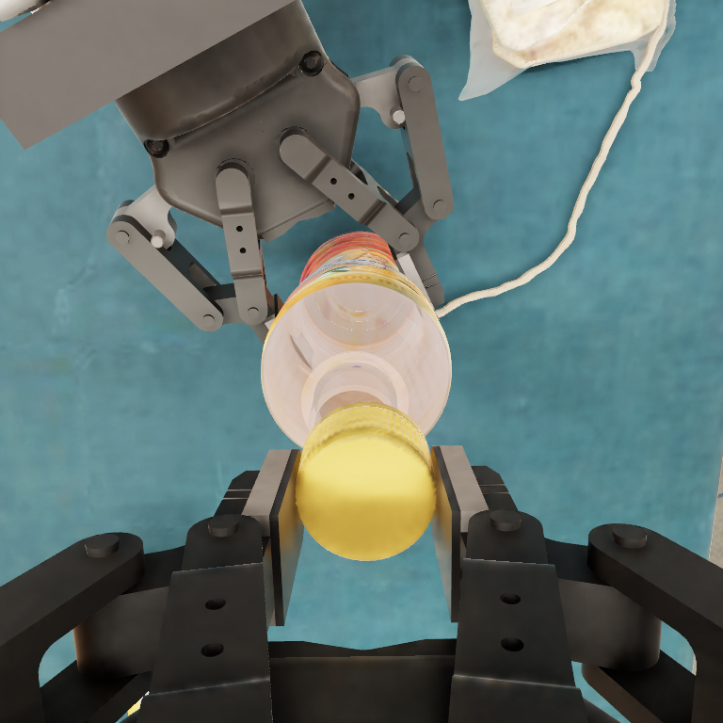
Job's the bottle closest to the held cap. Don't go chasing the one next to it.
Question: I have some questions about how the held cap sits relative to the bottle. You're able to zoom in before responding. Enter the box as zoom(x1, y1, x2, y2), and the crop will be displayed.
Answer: zoom(220, 300, 500, 580)
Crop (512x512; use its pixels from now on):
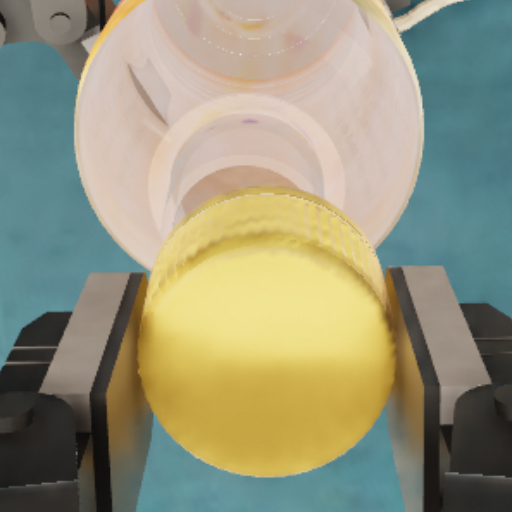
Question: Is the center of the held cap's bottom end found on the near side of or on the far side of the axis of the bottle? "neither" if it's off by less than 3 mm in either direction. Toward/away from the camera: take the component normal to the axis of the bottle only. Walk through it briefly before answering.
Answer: Leading end at [266, 299], bottle at [244, 234]
Gap along the axis ≈ 26.7 mm
Pushed straight on, it lands at [268, 223]
Its miss has a component of 11.8 px to the near side
Scale that way ≈ 6.25 px/mm
Offset = 11.8 / 6.25 = 1.9 mm
Answer: neither
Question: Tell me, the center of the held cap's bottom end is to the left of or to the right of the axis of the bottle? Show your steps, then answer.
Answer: Leading end at [266, 299], bottle at [244, 234]
Gap along the axis ≈ 26.7 mm
Pushed straight on, it lands at [268, 223]
Its miss has a component of 22.9 px right
Scale that way ≈ 6.69 px/mm
Offset = 22.9 / 6.69 = 3.4 mm
Answer: Right
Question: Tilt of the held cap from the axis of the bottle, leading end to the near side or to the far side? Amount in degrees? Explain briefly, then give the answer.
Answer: If it were straight, the held cap would be seen about 25° from end-on
It's seen about 21° from end-on
Its back end leans 25 - 21 = 4° to the near side, so its leading end points to the far side
Answer: Far side, 4 degrees
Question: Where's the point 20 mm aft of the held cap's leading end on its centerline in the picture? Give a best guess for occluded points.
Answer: [267, 362]
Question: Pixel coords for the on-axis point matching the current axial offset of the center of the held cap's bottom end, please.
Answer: [239, 311]
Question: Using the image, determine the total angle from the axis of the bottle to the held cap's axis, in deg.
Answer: 4 degrees
